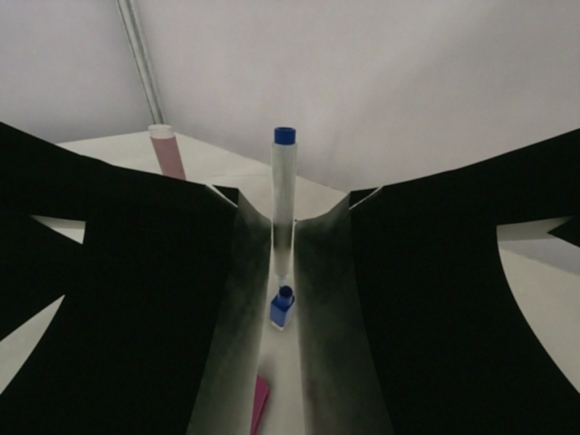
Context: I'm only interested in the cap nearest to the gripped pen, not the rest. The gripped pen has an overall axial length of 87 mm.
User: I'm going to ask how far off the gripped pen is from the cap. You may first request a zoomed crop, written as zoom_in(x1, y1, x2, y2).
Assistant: zoom_in(240, 250, 340, 350)
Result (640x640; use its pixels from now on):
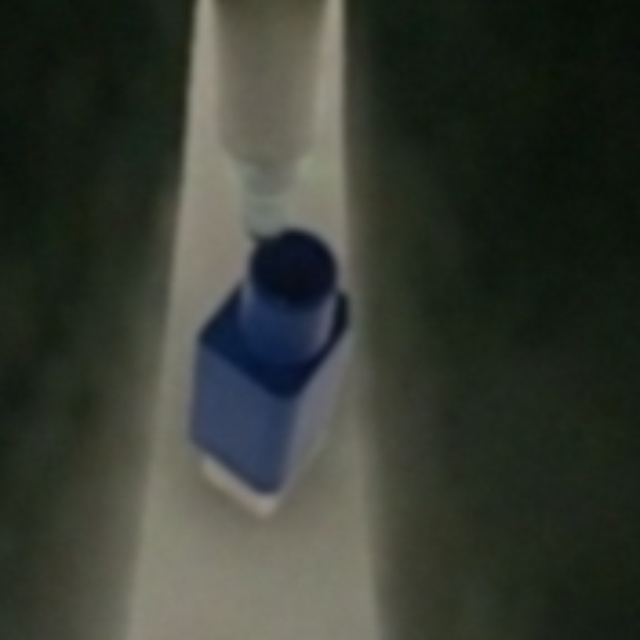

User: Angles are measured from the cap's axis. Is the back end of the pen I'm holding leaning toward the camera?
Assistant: No.

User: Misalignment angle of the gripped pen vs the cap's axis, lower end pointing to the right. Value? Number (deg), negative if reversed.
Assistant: +4.1

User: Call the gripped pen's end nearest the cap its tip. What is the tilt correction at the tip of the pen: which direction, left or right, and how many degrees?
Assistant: Left, 4.1°

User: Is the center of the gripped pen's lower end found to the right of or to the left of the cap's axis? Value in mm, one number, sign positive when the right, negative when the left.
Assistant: -3.1

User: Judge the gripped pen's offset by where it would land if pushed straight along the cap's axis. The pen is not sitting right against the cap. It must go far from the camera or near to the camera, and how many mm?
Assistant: Far from the camera, by 0.7 mm.

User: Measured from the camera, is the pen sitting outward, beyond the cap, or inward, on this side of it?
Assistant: Inward
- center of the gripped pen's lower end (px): (264, 238)
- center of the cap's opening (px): (293, 267)
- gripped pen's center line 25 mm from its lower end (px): (268, 49)
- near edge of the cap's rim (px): (288, 303)
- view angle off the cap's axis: 31.0°
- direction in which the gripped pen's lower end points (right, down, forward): [-0.04, 0.83, 0.56]
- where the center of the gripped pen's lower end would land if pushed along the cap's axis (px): (260, 268)
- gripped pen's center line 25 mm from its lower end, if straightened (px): (288, 65)
